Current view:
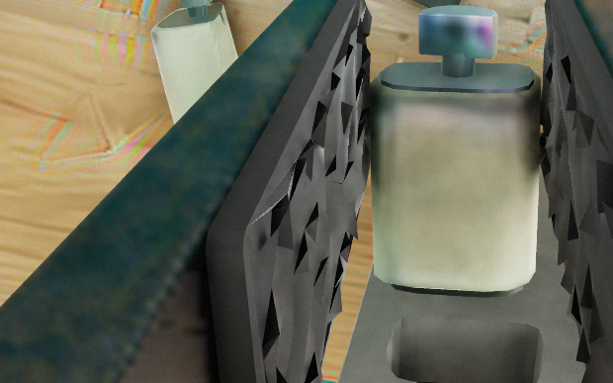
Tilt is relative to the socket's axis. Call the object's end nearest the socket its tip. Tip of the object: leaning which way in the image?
Right

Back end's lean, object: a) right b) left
b

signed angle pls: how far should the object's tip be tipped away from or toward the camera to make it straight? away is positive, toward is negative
+4°

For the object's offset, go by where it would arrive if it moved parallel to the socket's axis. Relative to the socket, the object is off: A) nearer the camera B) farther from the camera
A

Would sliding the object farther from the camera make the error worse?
No

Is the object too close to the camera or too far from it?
Too close

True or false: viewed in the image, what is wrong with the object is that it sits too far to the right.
False
